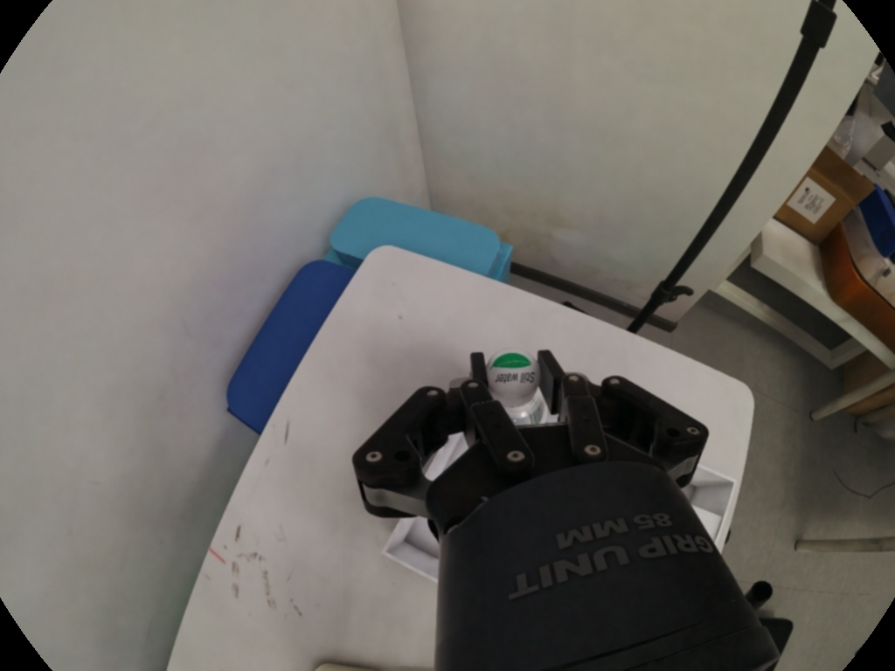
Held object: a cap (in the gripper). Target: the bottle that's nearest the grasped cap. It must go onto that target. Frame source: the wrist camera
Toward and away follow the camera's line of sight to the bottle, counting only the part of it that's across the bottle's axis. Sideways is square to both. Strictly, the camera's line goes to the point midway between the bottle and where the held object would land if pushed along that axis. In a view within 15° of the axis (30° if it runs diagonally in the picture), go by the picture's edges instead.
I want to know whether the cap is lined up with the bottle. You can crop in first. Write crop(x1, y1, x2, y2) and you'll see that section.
crop(460, 330, 570, 440)
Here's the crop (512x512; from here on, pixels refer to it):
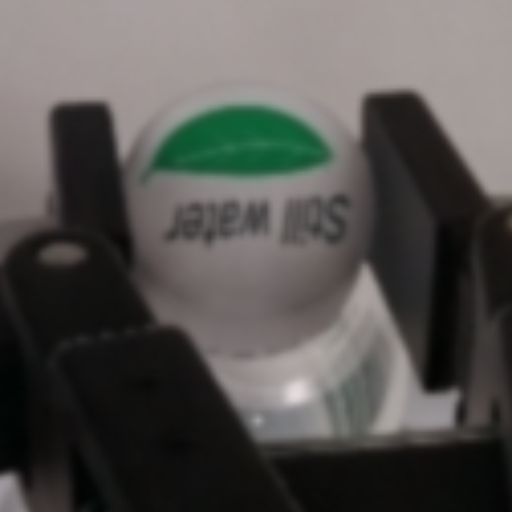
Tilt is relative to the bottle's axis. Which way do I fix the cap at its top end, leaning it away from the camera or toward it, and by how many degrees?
Toward the camera, 5°
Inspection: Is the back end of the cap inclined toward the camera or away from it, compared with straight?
The back end is inclined 5° away from the camera.
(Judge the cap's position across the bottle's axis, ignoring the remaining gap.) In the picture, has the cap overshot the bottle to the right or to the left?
It has overshot to the left.
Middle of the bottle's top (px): [281, 263]
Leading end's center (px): [236, 241]
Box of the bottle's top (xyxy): [184, 171, 376, 358]
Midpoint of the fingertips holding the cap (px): [235, 172]
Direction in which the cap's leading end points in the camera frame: [0.06, 0.48, 0.88]
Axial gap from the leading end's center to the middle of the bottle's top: 4 mm
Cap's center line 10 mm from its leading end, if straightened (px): [244, 218]
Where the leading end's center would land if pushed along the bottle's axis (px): [233, 250]
